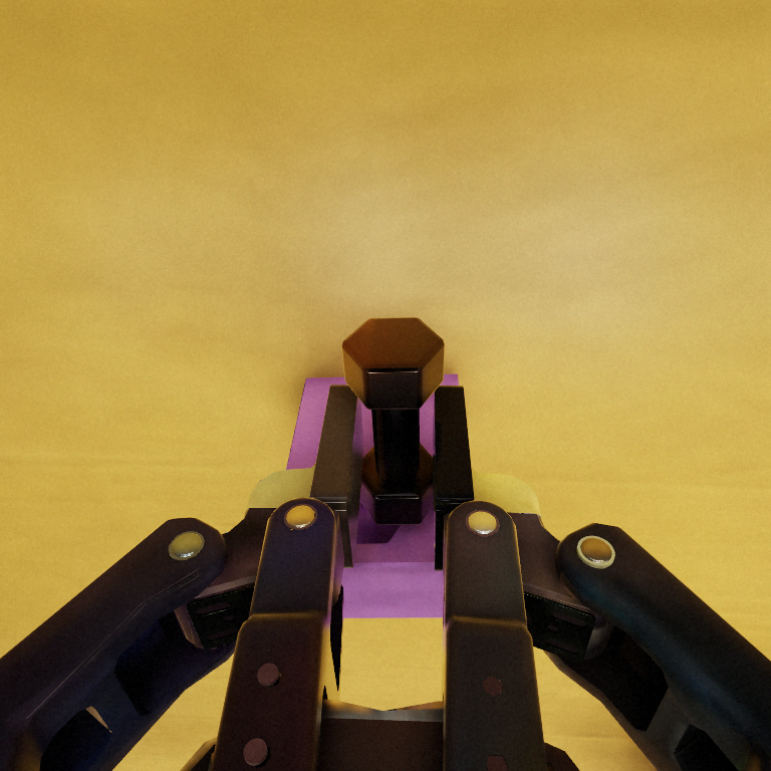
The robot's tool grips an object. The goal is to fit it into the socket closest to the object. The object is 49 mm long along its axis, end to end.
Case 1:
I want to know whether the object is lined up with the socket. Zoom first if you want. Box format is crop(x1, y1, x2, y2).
crop(280, 260, 630, 610)
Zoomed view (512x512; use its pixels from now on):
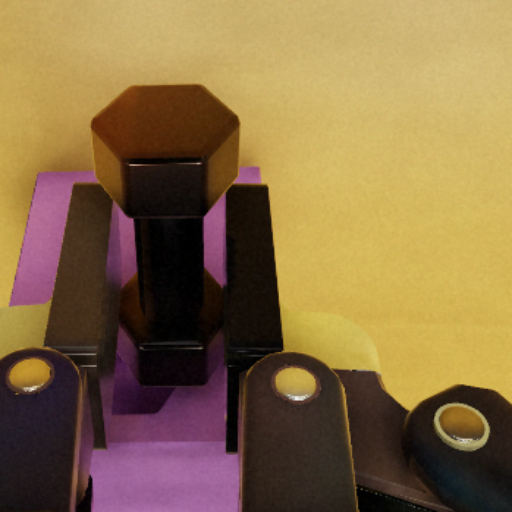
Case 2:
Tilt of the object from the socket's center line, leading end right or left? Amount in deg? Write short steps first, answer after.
Leading end at (173, 348)
30 mm back along its center line: (168, 219)
If it were straight, that would be at (165, 220)
The difference has a component of 3.6 px right
At about 6.45 px/mm, that's 3.6 / 6.45 = 0.6 mm
Its tail end leans asin(0.6 / 30) = 1° that way, so its leading end points left
Answer: left, 1°
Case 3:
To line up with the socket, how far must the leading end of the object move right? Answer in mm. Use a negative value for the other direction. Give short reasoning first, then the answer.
Leading end at (173, 348), socket at (120, 356)
Gap along the axis ≈ 1.5 mm
Pushed straight in, it lands at (173, 353)
Its miss has a component of 53.7 px right
Scale that way ≈ 5.63 px/mm
Offset = 53.7 / 5.63 = 9.5 mm
Answer: -9.5
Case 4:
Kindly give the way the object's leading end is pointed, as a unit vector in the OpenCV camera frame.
[0.04, 0.78, 0.62]
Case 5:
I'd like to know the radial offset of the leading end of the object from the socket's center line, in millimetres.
9.6 mm
